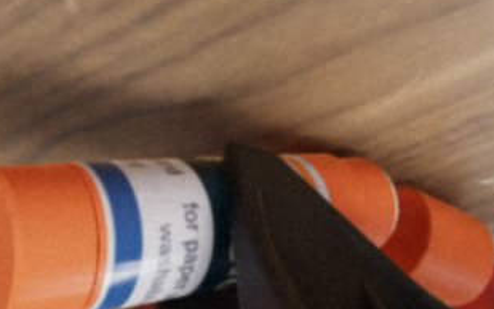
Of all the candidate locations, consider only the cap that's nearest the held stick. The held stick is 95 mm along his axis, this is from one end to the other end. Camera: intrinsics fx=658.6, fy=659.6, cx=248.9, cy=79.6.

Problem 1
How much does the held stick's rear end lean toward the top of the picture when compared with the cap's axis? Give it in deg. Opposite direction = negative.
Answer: -19
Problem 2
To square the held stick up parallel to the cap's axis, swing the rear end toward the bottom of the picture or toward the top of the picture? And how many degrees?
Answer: up, 19°
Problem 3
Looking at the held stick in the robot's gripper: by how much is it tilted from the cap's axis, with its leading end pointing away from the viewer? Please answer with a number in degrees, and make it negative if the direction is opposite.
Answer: 13
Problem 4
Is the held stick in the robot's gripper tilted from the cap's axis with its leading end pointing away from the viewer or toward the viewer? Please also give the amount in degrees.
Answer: away, 13°
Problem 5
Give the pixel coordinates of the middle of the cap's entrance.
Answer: [392, 233]
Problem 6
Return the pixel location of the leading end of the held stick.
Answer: [366, 203]
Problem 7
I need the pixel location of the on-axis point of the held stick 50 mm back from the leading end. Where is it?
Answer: [209, 222]
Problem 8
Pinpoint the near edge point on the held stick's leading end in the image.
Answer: [400, 214]
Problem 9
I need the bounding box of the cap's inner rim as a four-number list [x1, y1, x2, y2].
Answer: [360, 190, 428, 279]
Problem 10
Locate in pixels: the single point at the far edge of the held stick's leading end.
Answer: [335, 194]
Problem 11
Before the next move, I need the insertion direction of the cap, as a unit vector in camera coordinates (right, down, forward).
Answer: [0.79, 0.39, 0.47]
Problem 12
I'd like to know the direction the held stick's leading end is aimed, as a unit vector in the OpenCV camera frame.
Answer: [0.75, 0.05, 0.66]
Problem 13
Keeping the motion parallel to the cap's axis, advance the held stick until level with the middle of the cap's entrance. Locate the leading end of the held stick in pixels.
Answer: [400, 218]
